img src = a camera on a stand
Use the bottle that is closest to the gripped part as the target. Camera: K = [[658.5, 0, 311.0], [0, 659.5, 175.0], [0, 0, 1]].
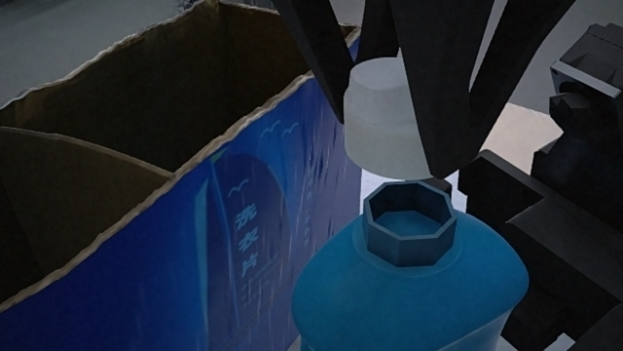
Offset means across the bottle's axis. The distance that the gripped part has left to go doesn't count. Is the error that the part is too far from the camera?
Yes
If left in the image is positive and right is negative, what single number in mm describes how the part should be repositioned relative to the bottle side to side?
-3.3 mm
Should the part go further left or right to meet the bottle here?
right
